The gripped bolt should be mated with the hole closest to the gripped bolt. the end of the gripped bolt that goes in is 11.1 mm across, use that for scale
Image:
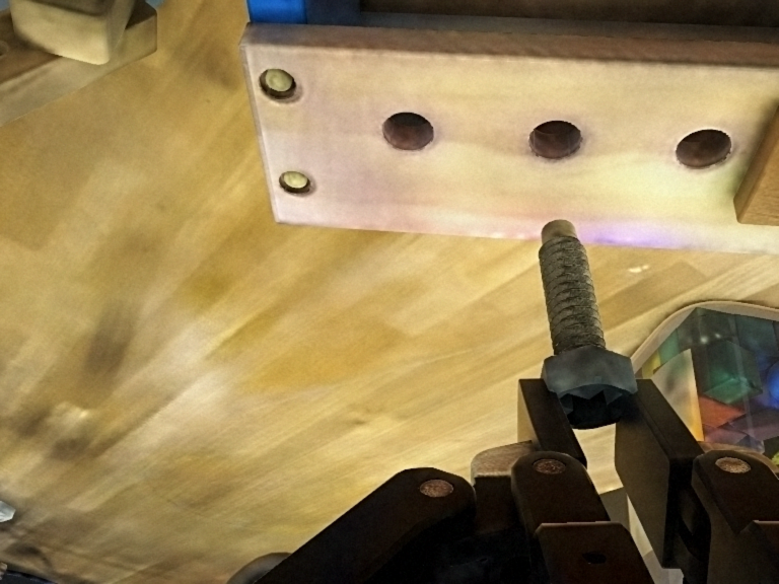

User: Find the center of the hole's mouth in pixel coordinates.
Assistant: [554, 141]

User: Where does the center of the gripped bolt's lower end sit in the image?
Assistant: [557, 229]

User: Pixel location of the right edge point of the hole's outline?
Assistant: [581, 139]

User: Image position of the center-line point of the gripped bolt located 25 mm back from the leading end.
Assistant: [571, 309]

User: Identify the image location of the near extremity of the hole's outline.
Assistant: [554, 121]

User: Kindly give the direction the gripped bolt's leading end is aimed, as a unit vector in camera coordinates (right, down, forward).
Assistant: [0.01, -0.78, 0.63]

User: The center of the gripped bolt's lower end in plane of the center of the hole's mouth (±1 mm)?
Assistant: no

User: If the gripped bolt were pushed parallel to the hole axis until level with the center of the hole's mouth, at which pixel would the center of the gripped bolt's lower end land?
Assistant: [554, 135]

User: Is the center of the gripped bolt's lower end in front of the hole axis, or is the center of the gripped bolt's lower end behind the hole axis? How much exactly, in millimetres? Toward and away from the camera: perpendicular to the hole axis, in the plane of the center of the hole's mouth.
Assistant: in front, 2.1 mm

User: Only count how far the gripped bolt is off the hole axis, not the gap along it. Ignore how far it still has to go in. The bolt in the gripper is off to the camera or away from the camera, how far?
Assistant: To the camera, 2.1 mm.

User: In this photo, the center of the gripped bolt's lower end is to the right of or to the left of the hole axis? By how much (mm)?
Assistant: left, 0.1 mm

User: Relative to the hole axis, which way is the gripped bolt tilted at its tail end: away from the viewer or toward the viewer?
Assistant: toward

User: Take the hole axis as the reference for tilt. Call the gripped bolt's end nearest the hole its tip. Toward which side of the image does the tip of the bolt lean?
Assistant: Left

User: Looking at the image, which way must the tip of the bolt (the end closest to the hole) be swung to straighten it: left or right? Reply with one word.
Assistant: right

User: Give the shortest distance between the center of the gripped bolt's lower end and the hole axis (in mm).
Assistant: 2.1 mm
